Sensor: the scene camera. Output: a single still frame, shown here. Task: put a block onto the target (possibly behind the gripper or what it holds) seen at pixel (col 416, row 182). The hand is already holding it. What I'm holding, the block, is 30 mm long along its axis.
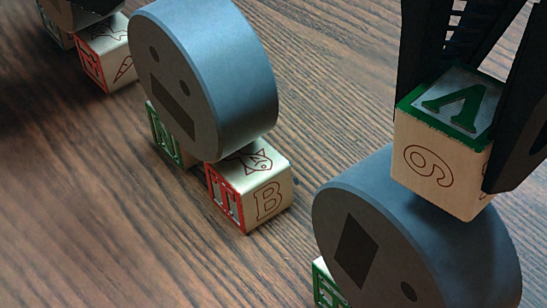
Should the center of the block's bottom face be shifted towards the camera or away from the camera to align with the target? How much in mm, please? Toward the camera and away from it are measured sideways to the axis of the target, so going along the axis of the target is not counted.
away, 6.7 mm

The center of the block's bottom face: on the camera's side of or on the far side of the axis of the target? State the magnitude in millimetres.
camera's side, 6.7 mm
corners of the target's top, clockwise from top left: (361,191), (432,145), (470,173), (398,222)
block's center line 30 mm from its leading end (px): (465,101)
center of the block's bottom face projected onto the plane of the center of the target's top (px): (451,201)

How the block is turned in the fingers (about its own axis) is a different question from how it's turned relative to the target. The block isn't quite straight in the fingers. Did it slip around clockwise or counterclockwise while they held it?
It slipped around counterclockwise, 8 degrees.

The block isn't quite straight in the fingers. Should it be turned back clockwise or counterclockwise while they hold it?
It should be turned back clockwise, 8 degrees.
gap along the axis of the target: 12.6 mm
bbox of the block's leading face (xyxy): [387, 128, 522, 225]

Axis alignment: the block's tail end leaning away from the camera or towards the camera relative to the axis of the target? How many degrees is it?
away, 1°
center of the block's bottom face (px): (454,174)
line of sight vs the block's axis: 44°

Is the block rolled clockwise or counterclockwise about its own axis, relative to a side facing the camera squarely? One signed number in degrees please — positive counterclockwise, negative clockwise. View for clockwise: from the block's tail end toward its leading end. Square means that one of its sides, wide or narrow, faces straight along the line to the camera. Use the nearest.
-29

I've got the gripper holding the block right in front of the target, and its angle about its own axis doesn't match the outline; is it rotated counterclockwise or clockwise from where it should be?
It's rotated 9° counterclockwise from where it should be.

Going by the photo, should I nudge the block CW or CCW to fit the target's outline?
Nudge it 9° CW.
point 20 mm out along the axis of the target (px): (419,138)
